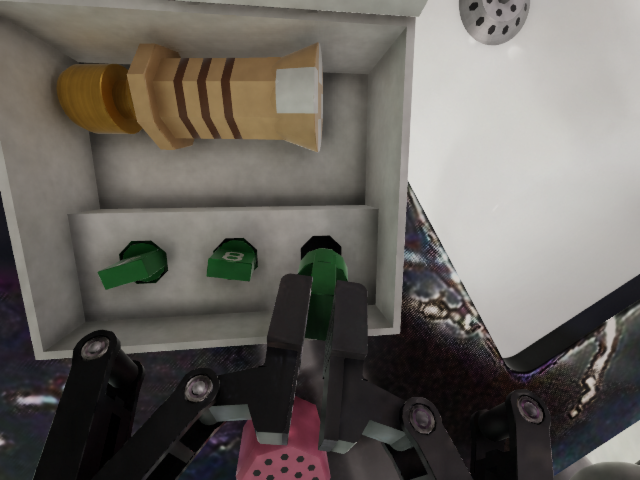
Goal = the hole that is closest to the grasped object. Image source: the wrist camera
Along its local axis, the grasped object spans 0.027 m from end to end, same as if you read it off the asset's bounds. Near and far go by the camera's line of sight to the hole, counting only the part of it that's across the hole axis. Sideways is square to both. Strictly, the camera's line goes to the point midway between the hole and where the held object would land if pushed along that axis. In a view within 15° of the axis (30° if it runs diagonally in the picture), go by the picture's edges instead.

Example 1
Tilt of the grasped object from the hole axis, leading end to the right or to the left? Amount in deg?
right, 16.0°
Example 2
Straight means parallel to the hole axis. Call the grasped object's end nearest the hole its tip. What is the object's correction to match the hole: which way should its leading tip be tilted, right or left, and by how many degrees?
Left, 16.0 degrees
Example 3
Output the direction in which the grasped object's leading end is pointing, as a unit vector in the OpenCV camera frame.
[0.06, -0.43, 0.90]
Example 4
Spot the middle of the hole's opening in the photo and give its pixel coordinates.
(321,256)
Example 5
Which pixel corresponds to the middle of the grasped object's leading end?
(323,266)
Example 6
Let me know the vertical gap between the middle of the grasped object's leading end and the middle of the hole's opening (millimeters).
25.3 mm
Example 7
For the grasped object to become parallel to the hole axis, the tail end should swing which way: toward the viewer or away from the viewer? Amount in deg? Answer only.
toward, 8.3°
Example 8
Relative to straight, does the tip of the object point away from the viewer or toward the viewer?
toward
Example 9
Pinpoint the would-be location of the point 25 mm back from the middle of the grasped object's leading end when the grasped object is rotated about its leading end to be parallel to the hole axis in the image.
(336,292)
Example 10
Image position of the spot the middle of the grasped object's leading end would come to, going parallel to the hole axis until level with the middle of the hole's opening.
(315,250)
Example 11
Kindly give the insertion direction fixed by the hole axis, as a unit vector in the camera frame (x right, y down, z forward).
[-0.13, -0.19, 0.97]
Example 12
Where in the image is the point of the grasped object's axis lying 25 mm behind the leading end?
(318,313)
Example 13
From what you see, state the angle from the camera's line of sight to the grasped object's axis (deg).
30.6°
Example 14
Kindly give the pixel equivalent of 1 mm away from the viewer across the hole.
2.2
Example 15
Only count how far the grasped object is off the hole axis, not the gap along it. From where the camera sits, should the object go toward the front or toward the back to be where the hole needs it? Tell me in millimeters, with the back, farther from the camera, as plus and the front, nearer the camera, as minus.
+3.7 mm
